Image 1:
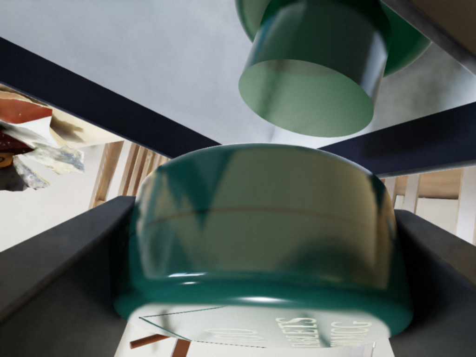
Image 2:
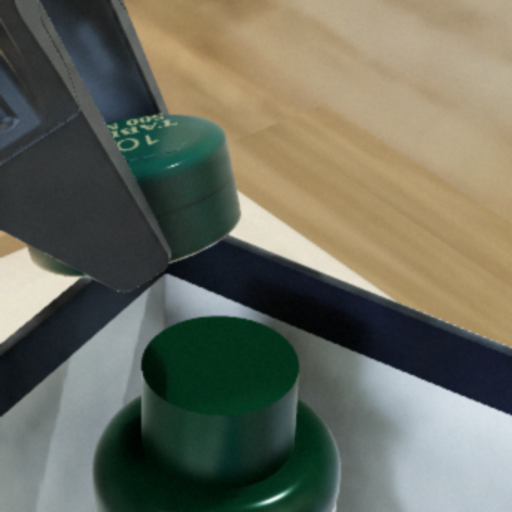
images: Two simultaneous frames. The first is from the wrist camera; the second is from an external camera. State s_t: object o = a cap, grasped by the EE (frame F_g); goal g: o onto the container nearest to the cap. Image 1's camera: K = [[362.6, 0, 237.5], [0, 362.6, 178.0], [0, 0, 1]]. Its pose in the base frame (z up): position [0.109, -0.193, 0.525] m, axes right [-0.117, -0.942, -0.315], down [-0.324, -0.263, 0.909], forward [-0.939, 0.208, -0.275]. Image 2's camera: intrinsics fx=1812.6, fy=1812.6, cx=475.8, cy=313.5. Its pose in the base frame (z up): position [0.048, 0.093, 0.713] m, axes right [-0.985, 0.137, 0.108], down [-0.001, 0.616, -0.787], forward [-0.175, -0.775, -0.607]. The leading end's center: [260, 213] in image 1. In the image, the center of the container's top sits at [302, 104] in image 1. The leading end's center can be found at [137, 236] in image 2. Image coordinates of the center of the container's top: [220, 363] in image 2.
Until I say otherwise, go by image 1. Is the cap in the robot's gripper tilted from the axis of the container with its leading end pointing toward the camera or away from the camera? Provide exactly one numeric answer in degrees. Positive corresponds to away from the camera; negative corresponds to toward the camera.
15

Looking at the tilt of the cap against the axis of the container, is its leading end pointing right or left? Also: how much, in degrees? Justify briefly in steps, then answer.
Leading end at [260, 213]
10 mm back along its center line: [259, 273]
If it were straight, that would be at [241, 273]
The difference has a component of 17.0 px right
At about 6.62 px/mm, that's 17.0 / 6.62 = 2.6 mm
Its rear end leans asin(2.6 / 10) = 15° that way, so its leading end points left
Answer: left, 15°

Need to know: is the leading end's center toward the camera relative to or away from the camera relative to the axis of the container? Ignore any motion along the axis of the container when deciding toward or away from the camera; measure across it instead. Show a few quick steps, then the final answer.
Image 1: leading end at [260, 213], container at [302, 104]
Image 2: leading end at [137, 236], container at [220, 363]
Let g be the gap along the axis, d the offset away from image 1's camera, and s the offset to the right in image 1
s ≈ -1.4 mm
In image 1 it looks 18.4 mm out along the axis: 0.87 g + 0.5 d = 18.4
In image 2 it looks -16.1 mm across the axis (right is positive): 1.0 d + 0.07 s = -16.1
Solving: g = 30.3 mm, d = -16.0 mm
Answer: toward
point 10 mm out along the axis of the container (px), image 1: [290, 142]
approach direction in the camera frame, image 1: [0.31, -0.91, 0.27]
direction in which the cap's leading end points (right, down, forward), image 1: [0.05, -0.85, 0.52]
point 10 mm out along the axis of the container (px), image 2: [221, 324]
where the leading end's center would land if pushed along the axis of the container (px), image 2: [138, 362]
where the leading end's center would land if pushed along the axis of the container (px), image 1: [309, 60]
